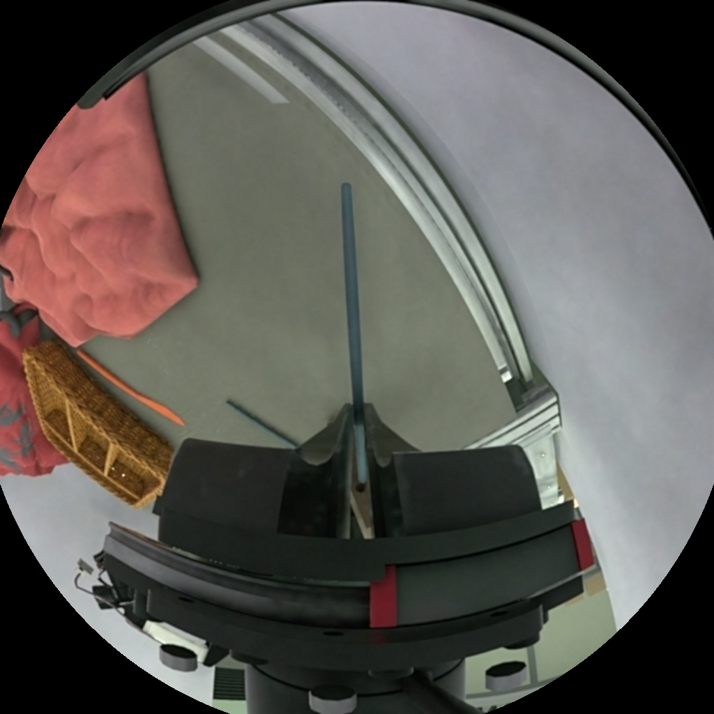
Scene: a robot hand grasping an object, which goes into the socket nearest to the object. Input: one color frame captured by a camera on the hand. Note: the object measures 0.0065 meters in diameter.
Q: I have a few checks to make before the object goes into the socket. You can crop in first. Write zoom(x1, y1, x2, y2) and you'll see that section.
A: zoom(300, 430, 400, 530)
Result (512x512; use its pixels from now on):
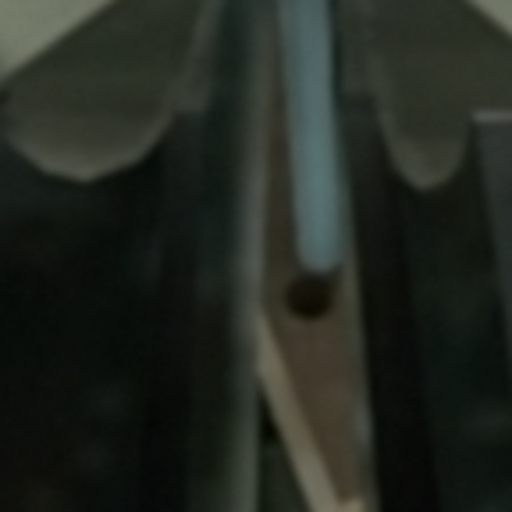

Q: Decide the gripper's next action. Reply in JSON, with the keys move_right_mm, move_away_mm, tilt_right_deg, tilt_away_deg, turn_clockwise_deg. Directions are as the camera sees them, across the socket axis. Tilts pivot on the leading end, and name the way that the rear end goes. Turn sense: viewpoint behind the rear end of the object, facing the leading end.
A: {"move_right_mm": -2.2, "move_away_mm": -6.1, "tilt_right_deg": 0, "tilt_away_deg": 0, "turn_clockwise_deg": 0}
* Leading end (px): (321, 254)
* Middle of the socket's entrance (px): (309, 297)
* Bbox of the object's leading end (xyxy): [300, 236, 342, 273]
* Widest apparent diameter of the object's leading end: 42 px
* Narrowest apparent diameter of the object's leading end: 36 px
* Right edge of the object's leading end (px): (342, 253)
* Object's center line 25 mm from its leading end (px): (316, 173)
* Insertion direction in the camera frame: [0.04, 0.82, 0.57]
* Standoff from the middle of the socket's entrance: 2.9 mm
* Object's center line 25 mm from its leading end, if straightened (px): (316, 173)
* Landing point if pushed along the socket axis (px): (321, 263)
